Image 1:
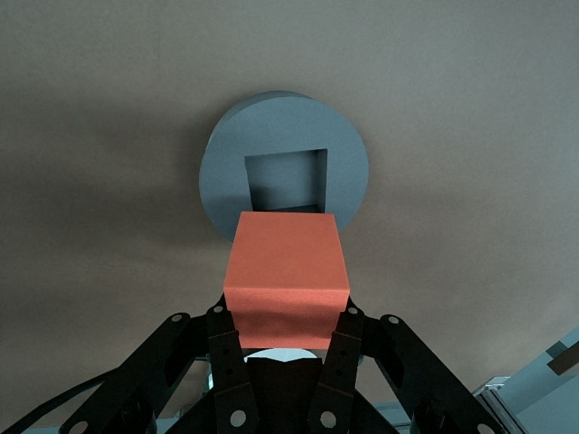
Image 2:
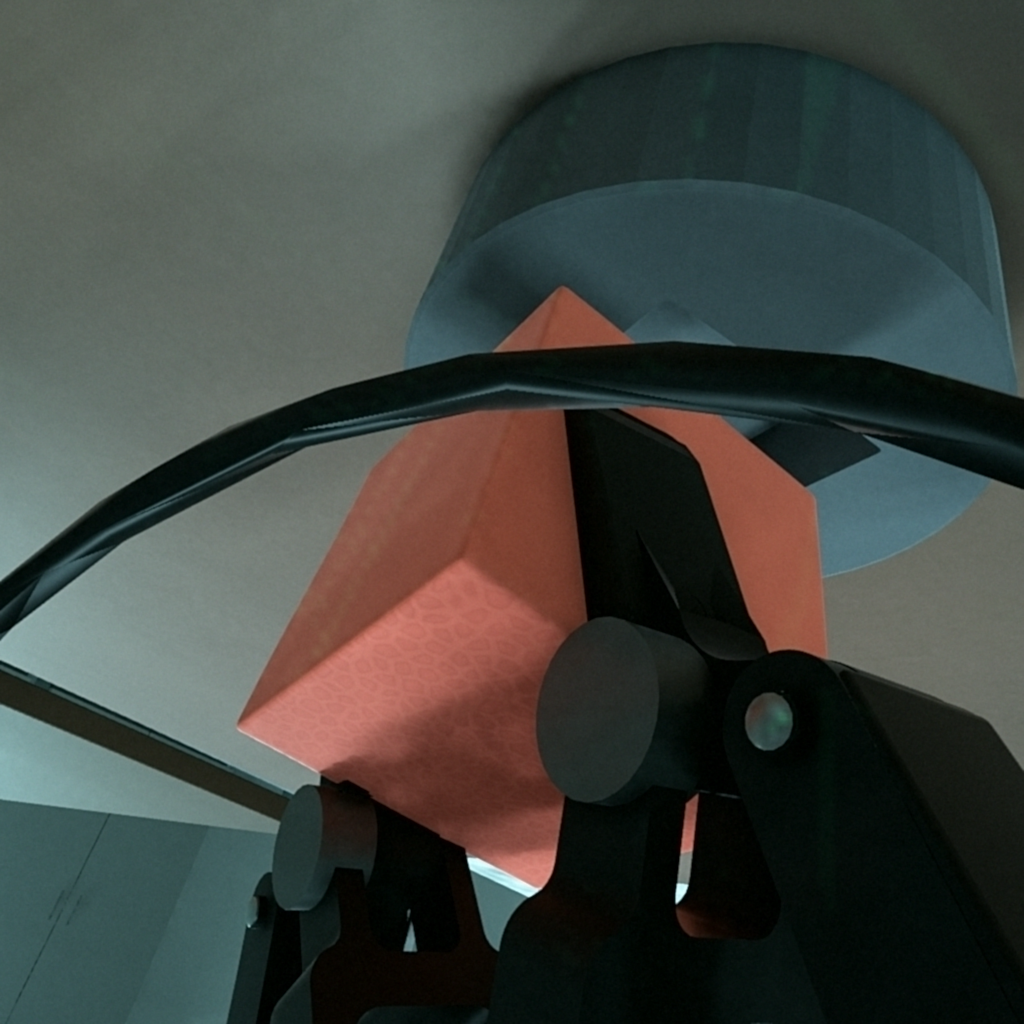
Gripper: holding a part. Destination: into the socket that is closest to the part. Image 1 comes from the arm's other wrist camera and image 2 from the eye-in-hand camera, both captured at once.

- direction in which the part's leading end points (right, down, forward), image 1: [0.00, -0.62, 0.79]
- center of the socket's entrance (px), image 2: (678,441)
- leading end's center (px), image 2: (578,482)
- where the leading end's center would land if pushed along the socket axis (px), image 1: (280,221)
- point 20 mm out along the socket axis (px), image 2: (667,511)
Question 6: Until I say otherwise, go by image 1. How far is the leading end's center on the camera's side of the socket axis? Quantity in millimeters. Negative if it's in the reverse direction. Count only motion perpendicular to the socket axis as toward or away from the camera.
-25.2
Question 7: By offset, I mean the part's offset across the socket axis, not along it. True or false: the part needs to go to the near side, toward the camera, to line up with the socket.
True
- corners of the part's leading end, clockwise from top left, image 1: (241,210), (333,212), (323,272), (248,271)
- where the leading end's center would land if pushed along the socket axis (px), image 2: (607,361)
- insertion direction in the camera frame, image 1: [-0.18, -0.52, 0.83]
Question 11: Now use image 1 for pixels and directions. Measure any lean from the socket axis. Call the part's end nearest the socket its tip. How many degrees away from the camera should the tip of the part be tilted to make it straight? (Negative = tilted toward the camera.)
3°
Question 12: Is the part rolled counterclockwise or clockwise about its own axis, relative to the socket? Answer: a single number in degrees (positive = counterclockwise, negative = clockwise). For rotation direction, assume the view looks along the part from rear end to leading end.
-3
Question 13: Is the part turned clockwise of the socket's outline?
Yes.
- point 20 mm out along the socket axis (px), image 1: (293,202)
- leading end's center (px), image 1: (286,244)
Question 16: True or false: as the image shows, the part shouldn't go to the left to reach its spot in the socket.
True
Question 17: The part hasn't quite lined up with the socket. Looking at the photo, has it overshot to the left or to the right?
It has overshot to the left.
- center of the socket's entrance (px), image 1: (288,190)
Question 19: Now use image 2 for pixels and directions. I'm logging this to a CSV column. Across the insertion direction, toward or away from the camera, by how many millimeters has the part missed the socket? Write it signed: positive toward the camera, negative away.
22.0
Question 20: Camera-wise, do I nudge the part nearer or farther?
farther
